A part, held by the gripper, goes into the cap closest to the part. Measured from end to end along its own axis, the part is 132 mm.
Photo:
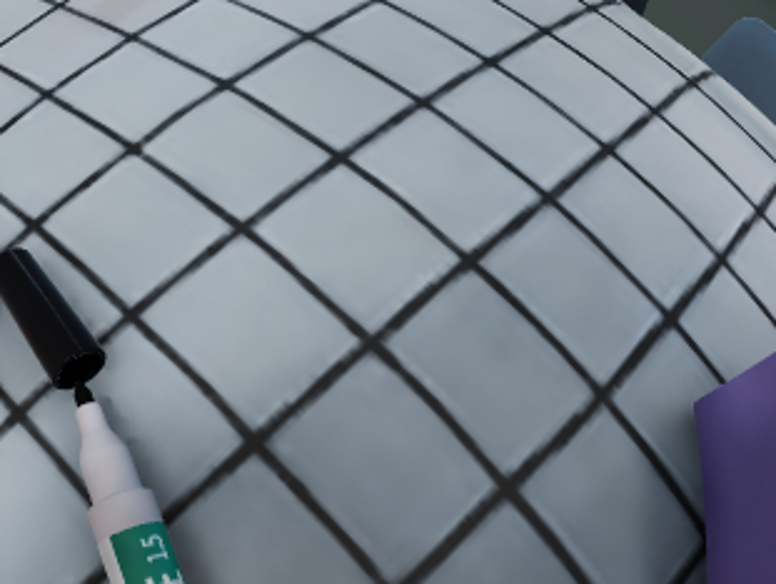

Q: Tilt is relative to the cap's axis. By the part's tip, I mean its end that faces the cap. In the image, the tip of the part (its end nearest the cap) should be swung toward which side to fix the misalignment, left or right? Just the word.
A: left

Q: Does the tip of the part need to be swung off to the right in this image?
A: No.

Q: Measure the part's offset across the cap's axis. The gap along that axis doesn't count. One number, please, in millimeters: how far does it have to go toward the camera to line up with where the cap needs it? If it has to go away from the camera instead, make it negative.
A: -2.2 mm

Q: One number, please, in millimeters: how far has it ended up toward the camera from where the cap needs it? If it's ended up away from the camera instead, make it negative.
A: +2.2 mm

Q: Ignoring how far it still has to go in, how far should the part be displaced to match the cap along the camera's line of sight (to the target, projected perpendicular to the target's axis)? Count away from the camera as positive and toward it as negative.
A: +2.2 mm

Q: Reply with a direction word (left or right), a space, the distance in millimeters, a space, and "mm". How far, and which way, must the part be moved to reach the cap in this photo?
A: right 2.0 mm

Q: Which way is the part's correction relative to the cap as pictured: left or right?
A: Right

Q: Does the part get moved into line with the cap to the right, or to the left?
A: right
